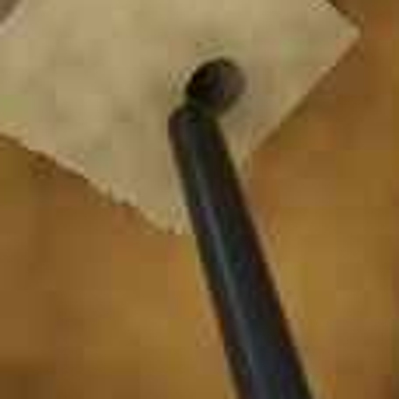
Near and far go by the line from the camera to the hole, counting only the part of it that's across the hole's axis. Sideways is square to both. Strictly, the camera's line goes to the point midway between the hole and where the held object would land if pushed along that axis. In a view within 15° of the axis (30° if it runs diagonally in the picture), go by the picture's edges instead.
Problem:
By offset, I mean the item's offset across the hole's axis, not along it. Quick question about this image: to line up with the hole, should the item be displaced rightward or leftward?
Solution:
It should be displaced rightward.
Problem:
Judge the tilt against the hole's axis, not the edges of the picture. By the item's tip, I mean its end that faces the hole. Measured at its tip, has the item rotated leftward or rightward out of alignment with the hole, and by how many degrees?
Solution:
Rightward, 11°
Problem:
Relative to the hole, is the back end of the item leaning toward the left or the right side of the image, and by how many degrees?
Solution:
Toward the left side, 11 degrees
